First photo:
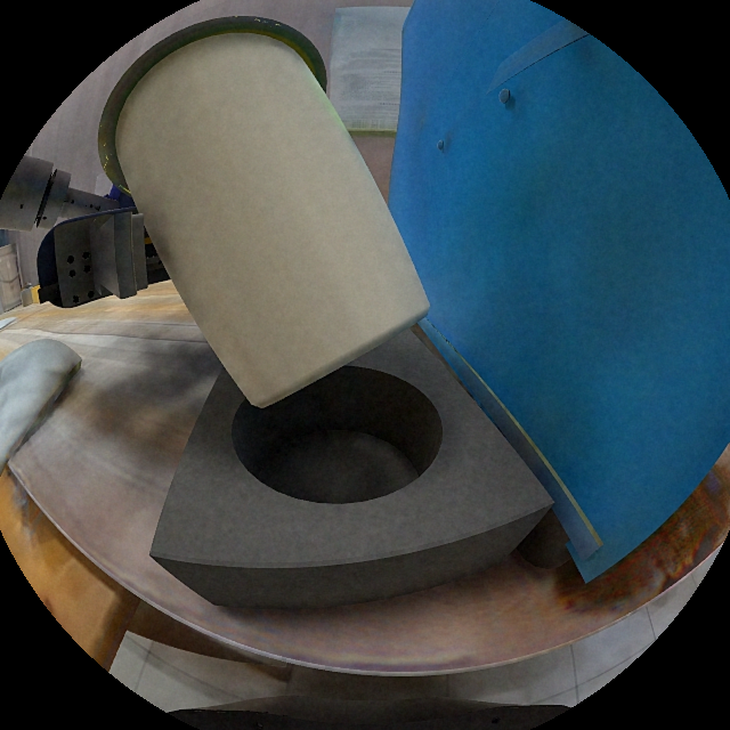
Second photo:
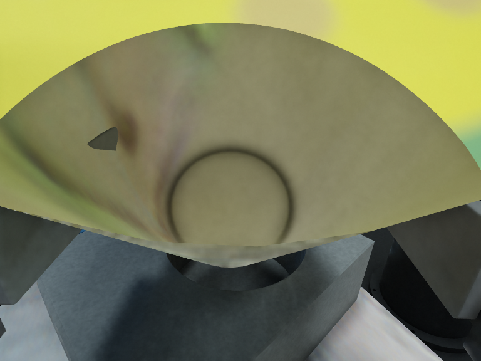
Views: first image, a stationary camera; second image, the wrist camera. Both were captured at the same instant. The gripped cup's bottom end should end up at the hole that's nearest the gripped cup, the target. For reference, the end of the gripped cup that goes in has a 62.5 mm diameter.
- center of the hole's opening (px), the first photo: (336, 414)
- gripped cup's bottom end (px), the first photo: (343, 359)
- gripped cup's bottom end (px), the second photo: (230, 202)
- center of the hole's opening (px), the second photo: (235, 235)
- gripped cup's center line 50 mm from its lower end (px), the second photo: (231, 138)
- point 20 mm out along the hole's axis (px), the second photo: (237, 197)
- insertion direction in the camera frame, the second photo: [-0.03, 0.89, 0.46]
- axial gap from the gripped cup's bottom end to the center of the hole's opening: 17 mm
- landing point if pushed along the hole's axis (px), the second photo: (229, 234)
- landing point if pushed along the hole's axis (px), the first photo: (343, 410)
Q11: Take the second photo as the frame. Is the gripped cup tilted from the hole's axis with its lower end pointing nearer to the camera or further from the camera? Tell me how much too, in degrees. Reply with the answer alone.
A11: further, 38°
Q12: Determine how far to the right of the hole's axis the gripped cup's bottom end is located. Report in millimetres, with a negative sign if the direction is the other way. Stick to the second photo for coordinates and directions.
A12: -3
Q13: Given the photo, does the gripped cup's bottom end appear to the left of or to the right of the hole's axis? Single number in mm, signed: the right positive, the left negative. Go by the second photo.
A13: -3
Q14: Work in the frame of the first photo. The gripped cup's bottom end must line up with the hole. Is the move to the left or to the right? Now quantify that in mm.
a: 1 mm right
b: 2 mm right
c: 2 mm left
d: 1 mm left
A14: c
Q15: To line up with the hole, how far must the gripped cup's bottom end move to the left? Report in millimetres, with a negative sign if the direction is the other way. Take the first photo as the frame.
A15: 2
